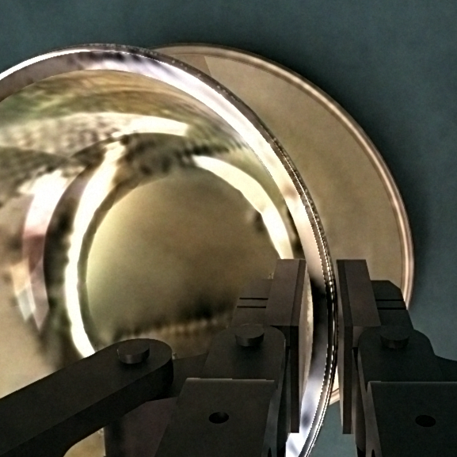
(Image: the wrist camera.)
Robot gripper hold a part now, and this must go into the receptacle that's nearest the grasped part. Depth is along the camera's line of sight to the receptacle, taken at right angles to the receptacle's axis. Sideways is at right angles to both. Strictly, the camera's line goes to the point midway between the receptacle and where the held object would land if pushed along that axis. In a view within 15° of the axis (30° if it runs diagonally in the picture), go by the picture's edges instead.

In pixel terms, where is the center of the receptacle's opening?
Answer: (208, 250)
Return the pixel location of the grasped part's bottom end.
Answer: (176, 285)
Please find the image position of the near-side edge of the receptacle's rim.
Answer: (337, 120)
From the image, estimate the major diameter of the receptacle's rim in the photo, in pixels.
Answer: 390
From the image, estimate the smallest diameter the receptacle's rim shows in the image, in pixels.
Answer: 322
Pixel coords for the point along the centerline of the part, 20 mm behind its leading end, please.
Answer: (139, 294)
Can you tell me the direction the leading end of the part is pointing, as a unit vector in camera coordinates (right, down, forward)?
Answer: [0.35, 0.00, 0.94]
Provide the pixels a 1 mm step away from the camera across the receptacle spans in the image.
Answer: 2.5
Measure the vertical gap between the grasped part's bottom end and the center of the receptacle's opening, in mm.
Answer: 23
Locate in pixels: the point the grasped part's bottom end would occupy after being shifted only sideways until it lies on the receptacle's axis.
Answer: (177, 281)
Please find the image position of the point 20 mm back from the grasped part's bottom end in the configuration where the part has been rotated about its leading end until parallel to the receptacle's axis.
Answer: (143, 318)
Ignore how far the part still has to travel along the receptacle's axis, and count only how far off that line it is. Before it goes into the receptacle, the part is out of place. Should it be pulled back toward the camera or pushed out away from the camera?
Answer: Pulled back
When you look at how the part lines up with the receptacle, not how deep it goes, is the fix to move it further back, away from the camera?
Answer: No
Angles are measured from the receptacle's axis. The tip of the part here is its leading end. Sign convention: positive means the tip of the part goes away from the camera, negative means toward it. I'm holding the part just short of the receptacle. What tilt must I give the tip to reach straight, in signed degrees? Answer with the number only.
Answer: -12
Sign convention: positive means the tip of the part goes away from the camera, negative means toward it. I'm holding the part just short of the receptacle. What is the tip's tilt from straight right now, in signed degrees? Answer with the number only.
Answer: 12
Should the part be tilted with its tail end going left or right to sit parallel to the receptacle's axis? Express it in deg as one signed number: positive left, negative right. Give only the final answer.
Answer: -16
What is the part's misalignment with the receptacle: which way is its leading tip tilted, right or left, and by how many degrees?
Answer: Right, 16 degrees
